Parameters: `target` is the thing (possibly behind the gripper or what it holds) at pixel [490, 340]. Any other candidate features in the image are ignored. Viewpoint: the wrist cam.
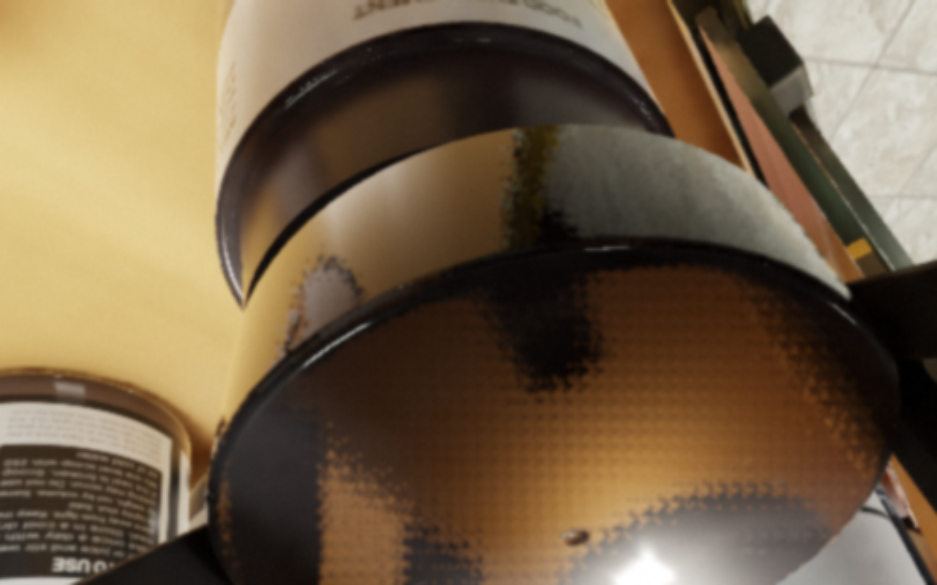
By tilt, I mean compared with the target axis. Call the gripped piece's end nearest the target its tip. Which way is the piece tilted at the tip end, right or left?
Right
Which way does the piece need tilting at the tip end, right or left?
Left
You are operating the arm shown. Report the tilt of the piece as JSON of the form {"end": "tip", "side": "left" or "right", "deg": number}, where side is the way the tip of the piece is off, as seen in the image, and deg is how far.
{"end": "tip", "side": "right", "deg": 3}
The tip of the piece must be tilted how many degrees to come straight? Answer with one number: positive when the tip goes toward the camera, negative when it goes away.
+10°
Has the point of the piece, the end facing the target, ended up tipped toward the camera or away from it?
Away from it
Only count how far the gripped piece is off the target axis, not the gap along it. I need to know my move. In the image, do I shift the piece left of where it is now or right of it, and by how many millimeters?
Left of it, 6 mm
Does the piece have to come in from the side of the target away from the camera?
No
